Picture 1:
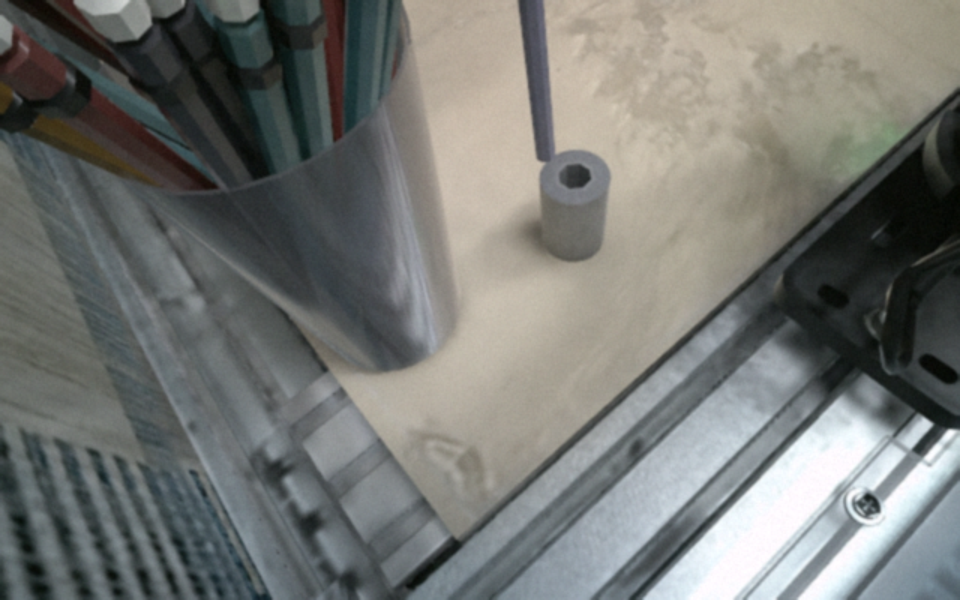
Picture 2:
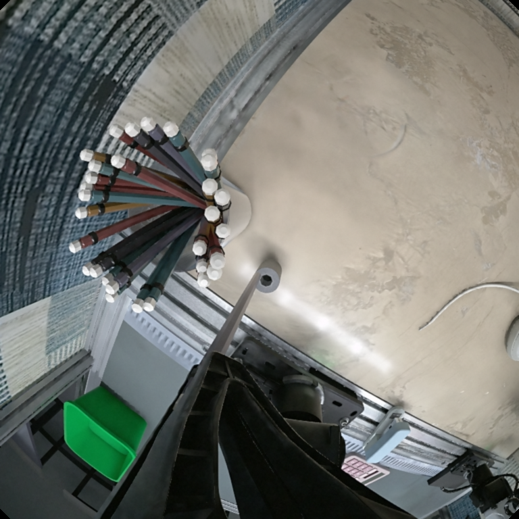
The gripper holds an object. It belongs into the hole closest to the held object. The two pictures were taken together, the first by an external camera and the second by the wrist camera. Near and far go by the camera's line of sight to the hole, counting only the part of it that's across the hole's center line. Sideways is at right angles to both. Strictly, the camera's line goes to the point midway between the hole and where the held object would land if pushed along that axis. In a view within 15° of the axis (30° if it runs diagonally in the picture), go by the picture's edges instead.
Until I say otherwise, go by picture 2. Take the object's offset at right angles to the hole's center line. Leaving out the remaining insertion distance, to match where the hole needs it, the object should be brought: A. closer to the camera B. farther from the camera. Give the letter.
B
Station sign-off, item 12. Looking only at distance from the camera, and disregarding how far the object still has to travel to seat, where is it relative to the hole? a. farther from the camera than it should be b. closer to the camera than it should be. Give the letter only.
b
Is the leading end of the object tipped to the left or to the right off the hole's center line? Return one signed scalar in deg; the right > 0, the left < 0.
-0.6
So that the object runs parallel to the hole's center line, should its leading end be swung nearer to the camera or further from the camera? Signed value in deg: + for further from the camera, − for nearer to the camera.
-3.7
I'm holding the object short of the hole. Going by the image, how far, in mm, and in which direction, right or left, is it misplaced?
9.5 mm, left
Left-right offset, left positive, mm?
9.5 mm
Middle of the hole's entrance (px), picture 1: (574, 176)
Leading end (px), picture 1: (545, 156)
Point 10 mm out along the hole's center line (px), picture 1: (575, 157)
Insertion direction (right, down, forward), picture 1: [0.13, 0.47, 0.87]
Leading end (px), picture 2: (257, 275)
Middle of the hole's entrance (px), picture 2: (266, 280)
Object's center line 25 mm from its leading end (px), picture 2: (254, 281)
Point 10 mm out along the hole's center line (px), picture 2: (264, 283)
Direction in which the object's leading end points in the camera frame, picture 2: [0.11, -0.15, 0.98]
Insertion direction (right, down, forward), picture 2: [0.14, -0.20, 0.97]
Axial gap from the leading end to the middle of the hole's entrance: 15.8 mm
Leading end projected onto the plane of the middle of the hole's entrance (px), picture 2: (260, 271)
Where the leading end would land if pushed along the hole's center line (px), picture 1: (546, 185)
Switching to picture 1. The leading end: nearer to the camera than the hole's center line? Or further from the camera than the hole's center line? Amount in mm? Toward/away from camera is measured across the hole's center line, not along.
4.1 mm nearer
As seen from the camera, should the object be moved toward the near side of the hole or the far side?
far
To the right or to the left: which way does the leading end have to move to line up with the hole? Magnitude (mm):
10.4 mm right
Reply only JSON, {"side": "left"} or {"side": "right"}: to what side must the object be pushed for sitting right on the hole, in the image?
{"side": "right"}
